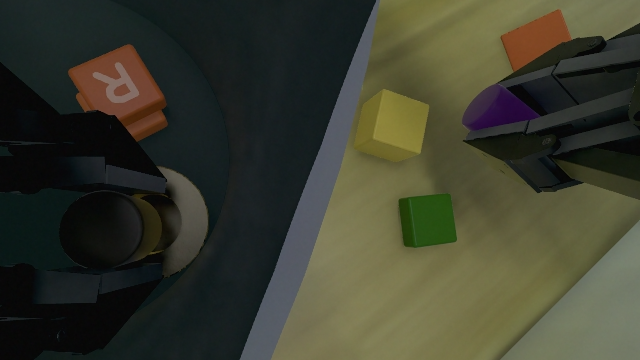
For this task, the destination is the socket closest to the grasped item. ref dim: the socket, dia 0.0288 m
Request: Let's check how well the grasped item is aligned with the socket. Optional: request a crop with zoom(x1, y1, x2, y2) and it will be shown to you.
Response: zoom(60, 100, 230, 270)
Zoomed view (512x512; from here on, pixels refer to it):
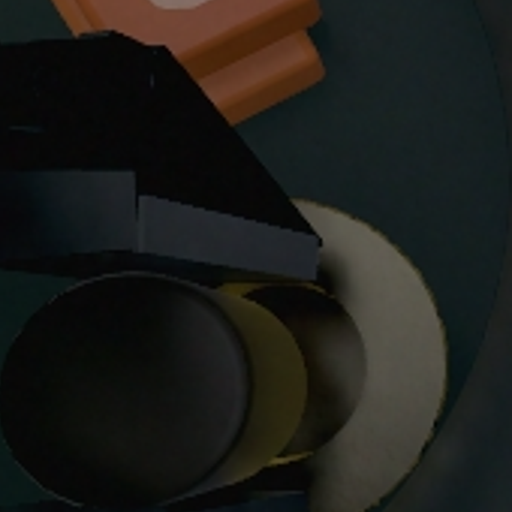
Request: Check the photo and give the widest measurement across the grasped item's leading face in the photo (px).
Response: 208 px
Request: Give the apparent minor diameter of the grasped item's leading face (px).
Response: 190 px
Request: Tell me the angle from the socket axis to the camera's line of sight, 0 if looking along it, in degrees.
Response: 7°
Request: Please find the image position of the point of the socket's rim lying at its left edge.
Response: (161, 369)
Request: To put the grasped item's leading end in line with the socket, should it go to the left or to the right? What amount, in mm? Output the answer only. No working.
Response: right, 7 mm
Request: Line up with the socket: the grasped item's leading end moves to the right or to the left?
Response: right
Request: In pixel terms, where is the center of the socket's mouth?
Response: (266, 369)
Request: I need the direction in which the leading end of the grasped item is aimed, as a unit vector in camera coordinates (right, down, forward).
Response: [-0.19, 0.12, 0.97]
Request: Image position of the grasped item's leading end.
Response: (206, 389)
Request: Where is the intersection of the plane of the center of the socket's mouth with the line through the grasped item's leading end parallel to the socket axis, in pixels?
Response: (216, 389)
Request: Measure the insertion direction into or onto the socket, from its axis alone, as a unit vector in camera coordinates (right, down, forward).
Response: [-0.28, 0.11, 0.95]
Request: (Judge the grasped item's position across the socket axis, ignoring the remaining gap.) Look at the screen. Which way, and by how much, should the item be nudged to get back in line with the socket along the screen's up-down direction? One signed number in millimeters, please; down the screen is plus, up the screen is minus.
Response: -3 mm
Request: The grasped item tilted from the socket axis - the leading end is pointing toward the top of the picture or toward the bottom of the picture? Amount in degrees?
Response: 0°
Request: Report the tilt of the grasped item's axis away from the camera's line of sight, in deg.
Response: 15°
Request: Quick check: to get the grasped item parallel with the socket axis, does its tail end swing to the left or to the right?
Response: right
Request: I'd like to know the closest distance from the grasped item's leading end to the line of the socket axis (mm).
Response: 7 mm
